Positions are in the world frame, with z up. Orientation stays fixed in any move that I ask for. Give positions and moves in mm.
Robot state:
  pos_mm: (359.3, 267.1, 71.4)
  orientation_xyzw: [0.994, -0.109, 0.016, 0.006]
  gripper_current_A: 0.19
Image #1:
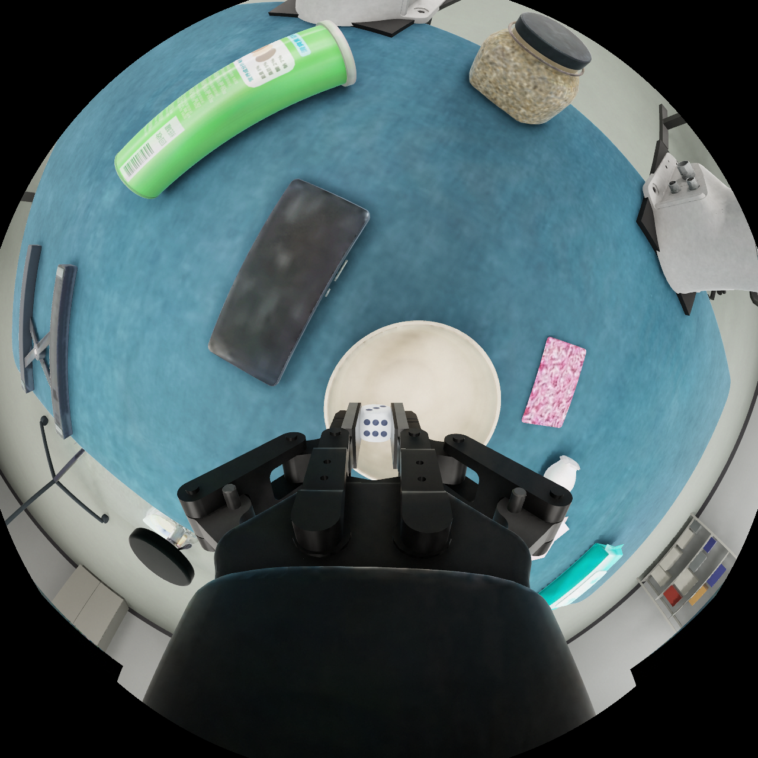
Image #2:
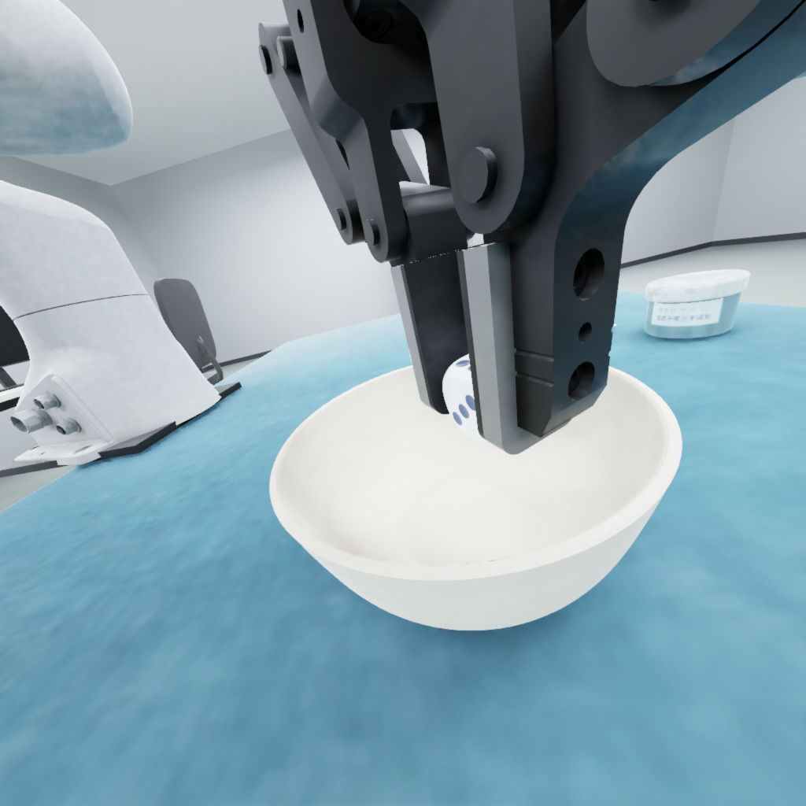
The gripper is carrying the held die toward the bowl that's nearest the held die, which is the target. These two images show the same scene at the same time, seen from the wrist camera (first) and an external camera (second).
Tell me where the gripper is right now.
(359.3, 267.1, 71.4)

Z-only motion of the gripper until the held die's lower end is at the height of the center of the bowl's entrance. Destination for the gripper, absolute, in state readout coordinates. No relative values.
(359.3, 267.1, 67.4)
